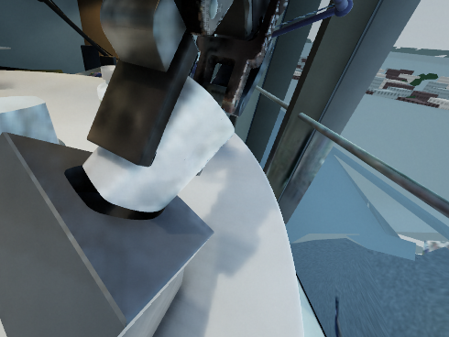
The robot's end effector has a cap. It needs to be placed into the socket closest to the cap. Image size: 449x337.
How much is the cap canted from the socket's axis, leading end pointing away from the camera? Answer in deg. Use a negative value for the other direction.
2
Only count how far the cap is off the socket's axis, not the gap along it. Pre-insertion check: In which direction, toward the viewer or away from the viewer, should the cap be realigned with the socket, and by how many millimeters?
Toward the viewer, 1.7 mm
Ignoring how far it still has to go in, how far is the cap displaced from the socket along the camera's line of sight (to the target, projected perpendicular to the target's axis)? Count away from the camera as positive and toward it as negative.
+1.7 mm
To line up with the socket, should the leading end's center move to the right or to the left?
left
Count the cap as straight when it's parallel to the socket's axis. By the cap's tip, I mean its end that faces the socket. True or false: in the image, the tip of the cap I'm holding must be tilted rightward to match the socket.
True
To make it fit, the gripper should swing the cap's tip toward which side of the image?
Right
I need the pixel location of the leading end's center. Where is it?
(134, 184)
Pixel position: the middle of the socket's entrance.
(126, 190)
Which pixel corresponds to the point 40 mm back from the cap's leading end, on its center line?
(198, 114)
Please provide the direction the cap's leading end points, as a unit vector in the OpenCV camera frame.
[-0.68, 0.73, 0.13]
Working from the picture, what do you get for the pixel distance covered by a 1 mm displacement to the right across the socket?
2.4
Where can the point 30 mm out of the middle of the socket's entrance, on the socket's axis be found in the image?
(170, 133)
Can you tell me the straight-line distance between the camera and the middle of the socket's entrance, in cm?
8.2 cm
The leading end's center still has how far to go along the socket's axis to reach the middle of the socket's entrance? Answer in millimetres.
3.0 mm
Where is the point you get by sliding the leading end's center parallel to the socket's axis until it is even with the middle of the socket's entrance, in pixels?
(130, 190)
